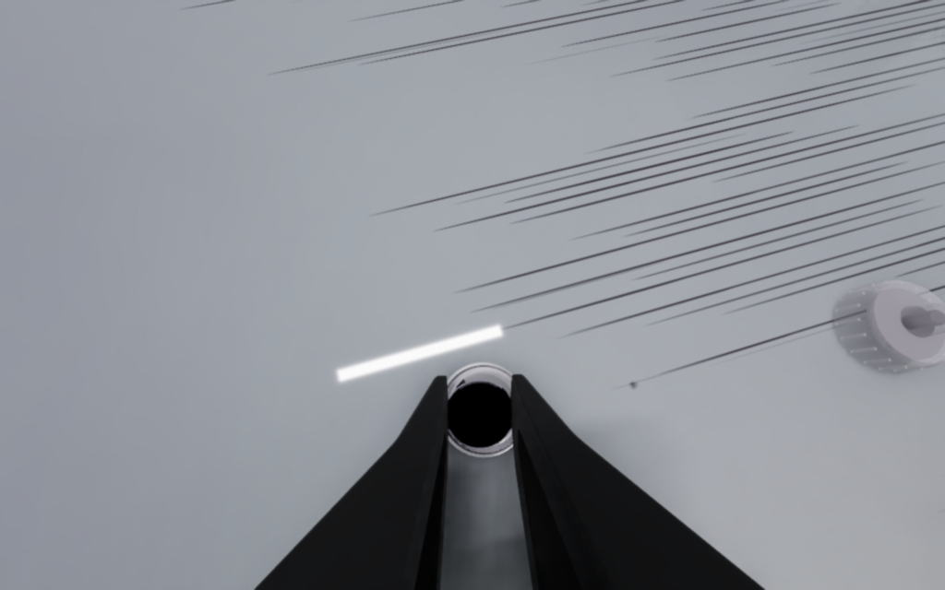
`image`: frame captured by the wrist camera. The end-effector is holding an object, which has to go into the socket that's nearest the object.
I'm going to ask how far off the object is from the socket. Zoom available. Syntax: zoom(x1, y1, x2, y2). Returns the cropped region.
zoom(400, 350, 550, 500)
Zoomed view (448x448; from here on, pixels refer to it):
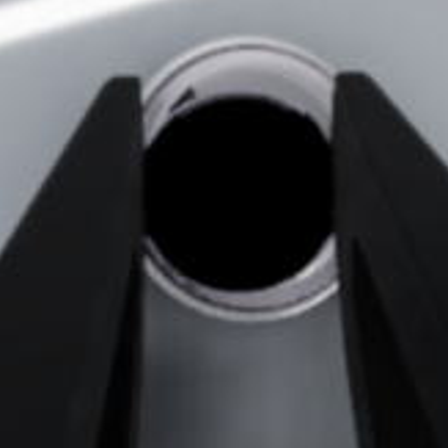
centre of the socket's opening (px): (252, 174)
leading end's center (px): (238, 183)
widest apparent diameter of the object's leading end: 200 px
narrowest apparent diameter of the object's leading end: 196 px
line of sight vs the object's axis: 21°
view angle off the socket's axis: 3°
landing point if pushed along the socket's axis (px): (236, 182)
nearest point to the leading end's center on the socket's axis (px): (255, 175)
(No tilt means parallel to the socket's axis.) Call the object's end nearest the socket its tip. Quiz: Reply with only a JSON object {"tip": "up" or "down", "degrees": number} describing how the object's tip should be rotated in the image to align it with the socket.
{"tip": "down", "degrees": 19}
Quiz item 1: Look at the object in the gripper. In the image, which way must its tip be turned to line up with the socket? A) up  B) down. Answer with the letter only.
B
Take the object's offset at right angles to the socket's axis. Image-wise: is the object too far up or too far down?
Too far down
